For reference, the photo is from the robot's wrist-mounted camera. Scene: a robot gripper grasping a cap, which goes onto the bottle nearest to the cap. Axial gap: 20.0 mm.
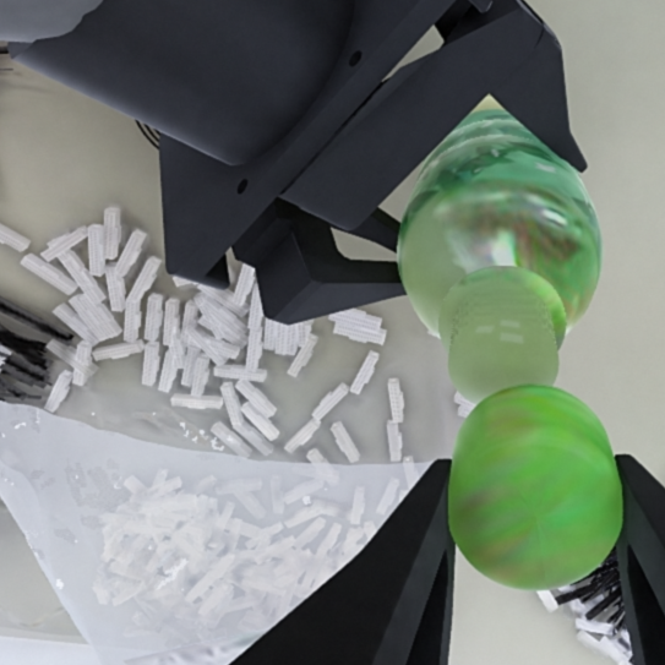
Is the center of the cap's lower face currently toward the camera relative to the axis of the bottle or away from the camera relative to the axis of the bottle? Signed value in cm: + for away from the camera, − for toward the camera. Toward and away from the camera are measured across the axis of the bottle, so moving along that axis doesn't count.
0.73
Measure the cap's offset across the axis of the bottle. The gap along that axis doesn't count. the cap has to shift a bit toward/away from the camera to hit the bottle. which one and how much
toward, 7.3 mm
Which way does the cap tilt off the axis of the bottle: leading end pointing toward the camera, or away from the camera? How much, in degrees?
away, 13°
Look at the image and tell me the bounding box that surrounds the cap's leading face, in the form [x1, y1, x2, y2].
[454, 382, 609, 525]
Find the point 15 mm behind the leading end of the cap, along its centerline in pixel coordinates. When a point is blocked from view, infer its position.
[534, 500]
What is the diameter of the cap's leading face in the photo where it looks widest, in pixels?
156 px
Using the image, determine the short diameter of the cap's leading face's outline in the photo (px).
143 px
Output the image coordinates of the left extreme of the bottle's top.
[447, 368]
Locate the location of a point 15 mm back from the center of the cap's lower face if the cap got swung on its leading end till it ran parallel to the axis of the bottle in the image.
[535, 517]
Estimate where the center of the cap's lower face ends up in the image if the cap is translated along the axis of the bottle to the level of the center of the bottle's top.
[527, 392]
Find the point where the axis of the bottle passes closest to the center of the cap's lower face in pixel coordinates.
[504, 426]
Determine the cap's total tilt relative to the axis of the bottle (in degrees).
13°
